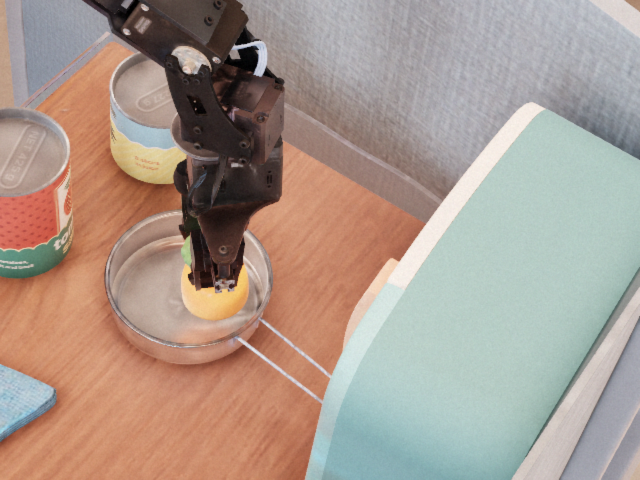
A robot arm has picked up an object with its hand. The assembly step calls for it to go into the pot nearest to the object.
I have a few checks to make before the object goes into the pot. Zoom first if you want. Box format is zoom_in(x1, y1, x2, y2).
zoom_in(40, 150, 370, 480)
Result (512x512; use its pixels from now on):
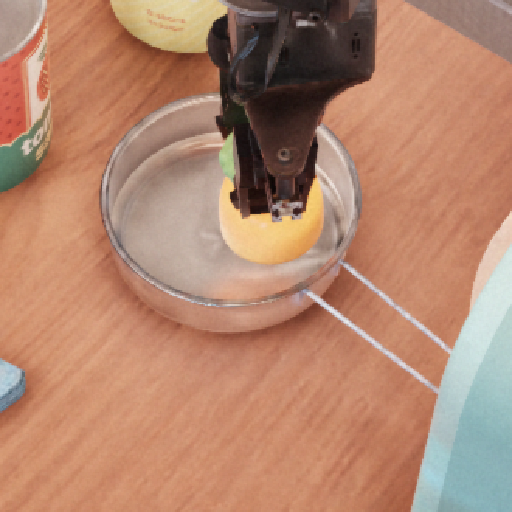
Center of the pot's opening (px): (231, 194)
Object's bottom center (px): (272, 223)
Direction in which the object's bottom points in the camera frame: [-0.02, 0.60, 0.80]
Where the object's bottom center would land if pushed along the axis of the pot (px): (271, 232)
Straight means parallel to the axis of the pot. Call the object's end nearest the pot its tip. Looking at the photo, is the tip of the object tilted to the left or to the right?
To the right.
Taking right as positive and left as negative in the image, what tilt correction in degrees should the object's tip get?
-4.6°
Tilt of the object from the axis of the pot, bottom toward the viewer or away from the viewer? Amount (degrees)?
0.4° toward
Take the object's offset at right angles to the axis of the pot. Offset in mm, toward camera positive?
16 mm
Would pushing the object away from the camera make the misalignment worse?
No
